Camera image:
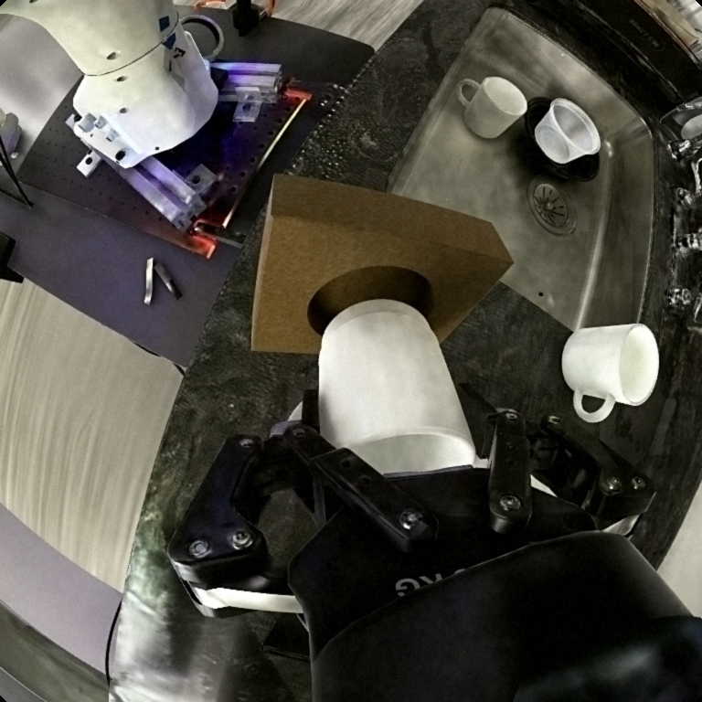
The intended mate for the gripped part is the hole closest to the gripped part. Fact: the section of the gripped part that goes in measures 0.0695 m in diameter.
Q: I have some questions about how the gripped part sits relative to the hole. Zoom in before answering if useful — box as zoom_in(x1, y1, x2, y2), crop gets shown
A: zoom_in(180, 170, 510, 500)
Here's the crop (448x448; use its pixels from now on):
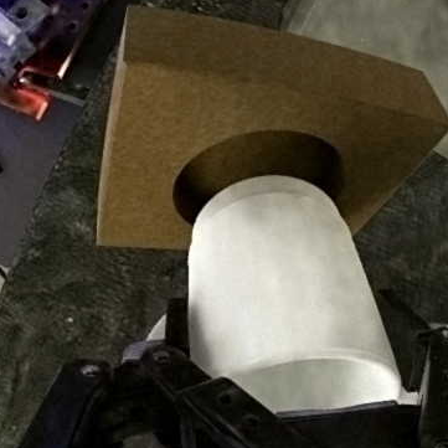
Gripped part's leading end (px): (267, 236)
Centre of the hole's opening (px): (261, 191)
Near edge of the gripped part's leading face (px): (255, 175)
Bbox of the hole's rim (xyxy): [172, 129, 346, 237]
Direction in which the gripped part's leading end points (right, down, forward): [-0.06, -0.67, 0.74]
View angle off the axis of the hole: 54.5°
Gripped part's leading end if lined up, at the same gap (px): (265, 214)
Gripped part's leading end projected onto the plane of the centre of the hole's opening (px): (262, 213)
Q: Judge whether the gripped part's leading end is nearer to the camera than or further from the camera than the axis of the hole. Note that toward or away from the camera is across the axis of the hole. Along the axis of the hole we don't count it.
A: Further
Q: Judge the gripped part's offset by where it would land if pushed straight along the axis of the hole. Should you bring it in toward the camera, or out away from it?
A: In toward the camera
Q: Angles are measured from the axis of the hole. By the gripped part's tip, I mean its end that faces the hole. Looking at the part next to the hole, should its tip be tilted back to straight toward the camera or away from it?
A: Its tip should be tilted back toward the camera.
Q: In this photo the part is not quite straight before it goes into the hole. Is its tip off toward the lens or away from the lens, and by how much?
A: Away from the lens, 18.4°
